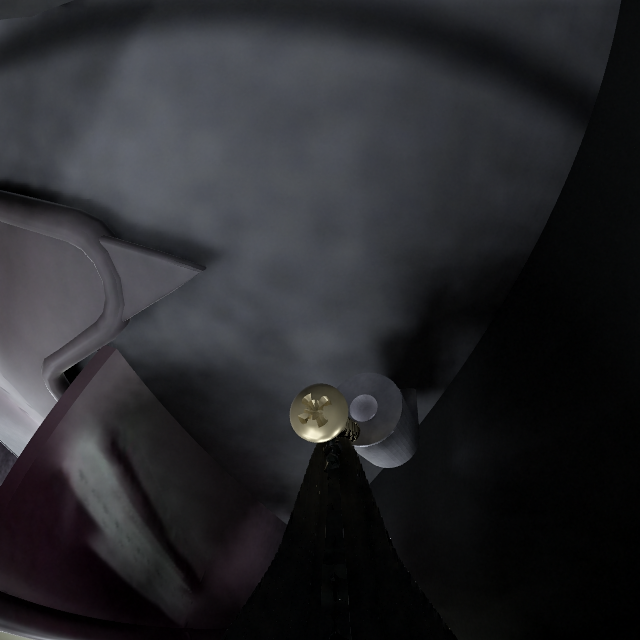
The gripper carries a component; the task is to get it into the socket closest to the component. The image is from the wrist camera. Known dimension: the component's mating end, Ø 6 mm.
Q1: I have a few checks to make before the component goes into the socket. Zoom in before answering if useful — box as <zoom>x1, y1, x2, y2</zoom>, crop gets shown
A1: <zoom>250, 340, 410, 500</zoom>
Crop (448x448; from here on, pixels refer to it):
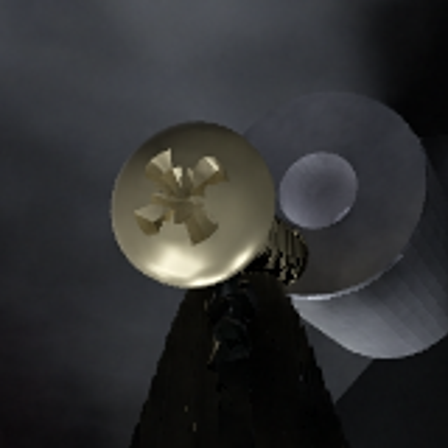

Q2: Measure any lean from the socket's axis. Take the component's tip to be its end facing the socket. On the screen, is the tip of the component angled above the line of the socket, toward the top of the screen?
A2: Yes

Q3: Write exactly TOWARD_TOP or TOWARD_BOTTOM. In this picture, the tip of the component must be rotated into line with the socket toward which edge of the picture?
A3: TOWARD_BOTTOM

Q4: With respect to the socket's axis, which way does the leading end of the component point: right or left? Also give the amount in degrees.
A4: left, 4°

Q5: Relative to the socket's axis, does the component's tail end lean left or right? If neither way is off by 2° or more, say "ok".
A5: right

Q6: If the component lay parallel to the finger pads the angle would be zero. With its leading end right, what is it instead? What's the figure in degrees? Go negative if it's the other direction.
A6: +15

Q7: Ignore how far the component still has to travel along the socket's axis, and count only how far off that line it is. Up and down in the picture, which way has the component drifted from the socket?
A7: Down

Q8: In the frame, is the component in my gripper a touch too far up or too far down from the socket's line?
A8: down

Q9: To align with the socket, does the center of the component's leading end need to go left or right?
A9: right

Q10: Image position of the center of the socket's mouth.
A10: [317, 189]

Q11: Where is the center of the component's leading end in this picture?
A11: [278, 256]

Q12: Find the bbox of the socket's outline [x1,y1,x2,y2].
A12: [279, 152, 357, 228]

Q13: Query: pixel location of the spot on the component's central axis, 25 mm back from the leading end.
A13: [191, 204]

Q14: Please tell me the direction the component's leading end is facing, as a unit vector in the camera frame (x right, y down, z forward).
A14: [0.33, 0.45, 0.83]

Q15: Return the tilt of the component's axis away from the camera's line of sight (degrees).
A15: 17°

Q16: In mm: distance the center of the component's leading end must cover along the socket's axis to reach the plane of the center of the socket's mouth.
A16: 2.2 mm

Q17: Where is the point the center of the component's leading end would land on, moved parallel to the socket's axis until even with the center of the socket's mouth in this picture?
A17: [285, 262]
